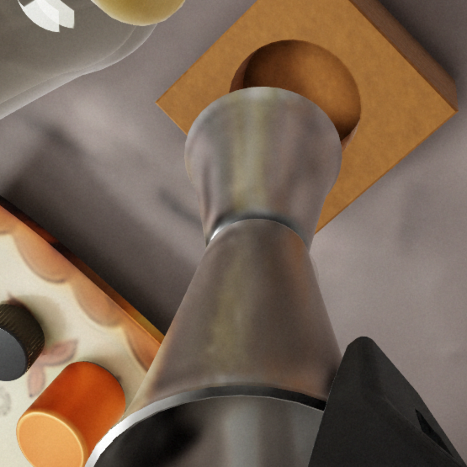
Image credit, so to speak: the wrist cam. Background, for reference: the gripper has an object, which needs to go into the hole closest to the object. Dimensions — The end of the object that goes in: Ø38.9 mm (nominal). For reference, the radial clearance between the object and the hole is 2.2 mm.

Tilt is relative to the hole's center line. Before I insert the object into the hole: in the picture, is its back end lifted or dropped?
Dropped
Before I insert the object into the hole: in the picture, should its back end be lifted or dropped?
Lifted
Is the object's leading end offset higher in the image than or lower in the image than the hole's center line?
higher
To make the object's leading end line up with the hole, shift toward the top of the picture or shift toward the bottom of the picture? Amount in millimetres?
down, 2.5 mm
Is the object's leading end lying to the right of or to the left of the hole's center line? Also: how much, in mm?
right, 2.7 mm
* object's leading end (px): (263, 155)
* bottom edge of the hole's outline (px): (294, 169)
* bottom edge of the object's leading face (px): (265, 220)
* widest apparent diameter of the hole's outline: 135 px
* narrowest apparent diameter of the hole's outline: 127 px
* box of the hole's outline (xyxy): [228, 39, 360, 169]
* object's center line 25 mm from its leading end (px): (259, 217)
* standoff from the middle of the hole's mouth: 53.8 mm
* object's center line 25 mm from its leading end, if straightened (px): (237, 195)
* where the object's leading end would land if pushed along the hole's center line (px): (301, 98)
